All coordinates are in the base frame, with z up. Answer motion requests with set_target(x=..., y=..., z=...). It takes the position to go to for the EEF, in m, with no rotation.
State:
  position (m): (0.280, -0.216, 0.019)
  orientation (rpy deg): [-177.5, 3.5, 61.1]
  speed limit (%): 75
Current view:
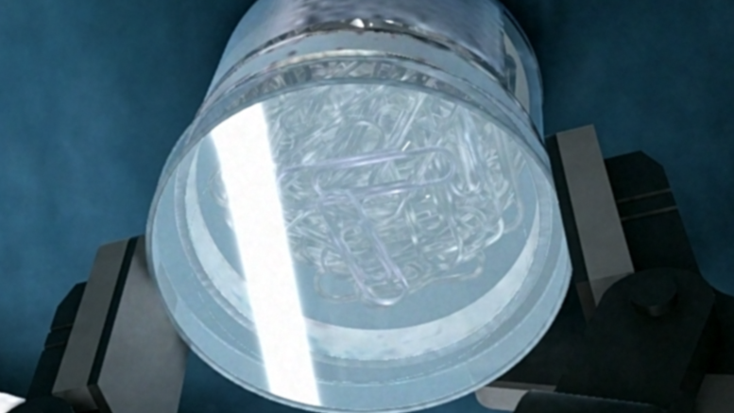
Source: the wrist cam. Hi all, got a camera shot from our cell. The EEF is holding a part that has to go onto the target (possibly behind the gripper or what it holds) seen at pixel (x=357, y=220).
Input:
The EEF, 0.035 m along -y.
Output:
set_target(x=0.280, y=-0.251, z=0.019)
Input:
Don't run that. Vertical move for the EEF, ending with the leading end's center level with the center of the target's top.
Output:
set_target(x=0.280, y=-0.216, z=0.015)
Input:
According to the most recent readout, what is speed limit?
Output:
75%
